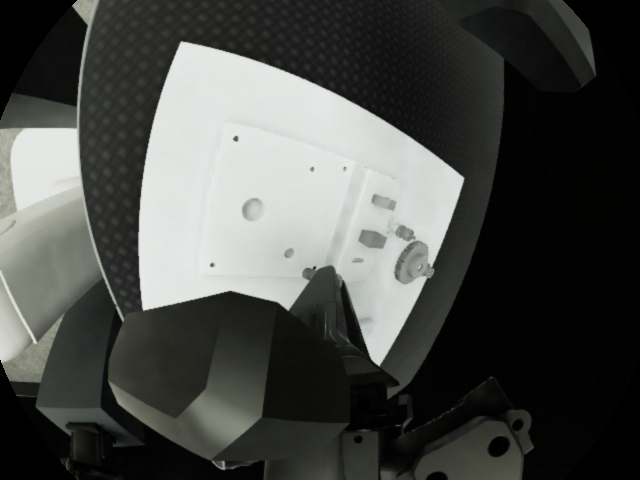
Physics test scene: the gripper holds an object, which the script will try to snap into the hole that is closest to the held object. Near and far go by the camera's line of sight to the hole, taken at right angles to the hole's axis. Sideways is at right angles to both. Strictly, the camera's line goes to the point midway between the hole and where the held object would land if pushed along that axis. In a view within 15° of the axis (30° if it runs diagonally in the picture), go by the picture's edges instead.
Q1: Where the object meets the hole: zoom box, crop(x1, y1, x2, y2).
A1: crop(240, 220, 340, 320)
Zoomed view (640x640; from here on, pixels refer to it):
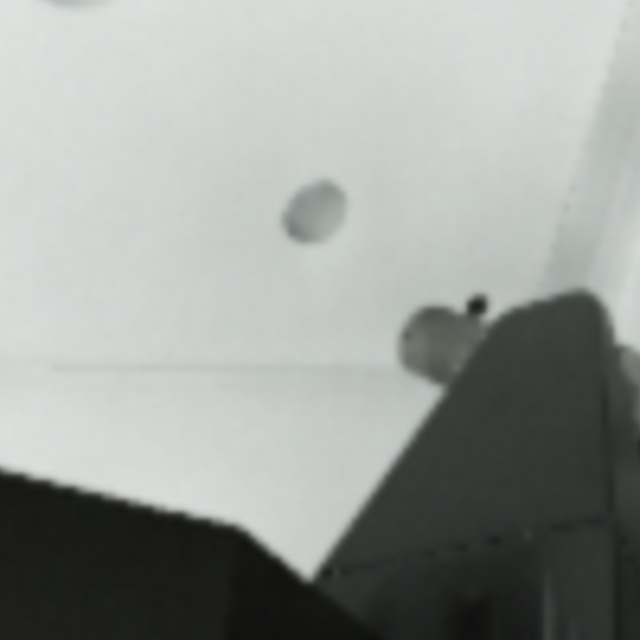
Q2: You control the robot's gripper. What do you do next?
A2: Swing the object's rear end 18° to the left, pivoting on its leading end. Shift the object 0.08 cm to the right. Then slide it straight in.
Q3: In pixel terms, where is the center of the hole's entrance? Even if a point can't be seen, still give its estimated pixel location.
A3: (317, 213)
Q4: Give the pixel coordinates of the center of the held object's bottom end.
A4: (425, 339)
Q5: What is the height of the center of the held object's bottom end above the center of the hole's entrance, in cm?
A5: 3.17 cm
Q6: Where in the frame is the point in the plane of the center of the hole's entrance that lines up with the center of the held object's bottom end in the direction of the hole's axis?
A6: (310, 216)
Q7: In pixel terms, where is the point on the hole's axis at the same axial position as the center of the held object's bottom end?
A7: (432, 336)
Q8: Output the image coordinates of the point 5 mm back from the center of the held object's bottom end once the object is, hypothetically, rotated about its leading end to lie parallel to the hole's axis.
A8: (446, 362)
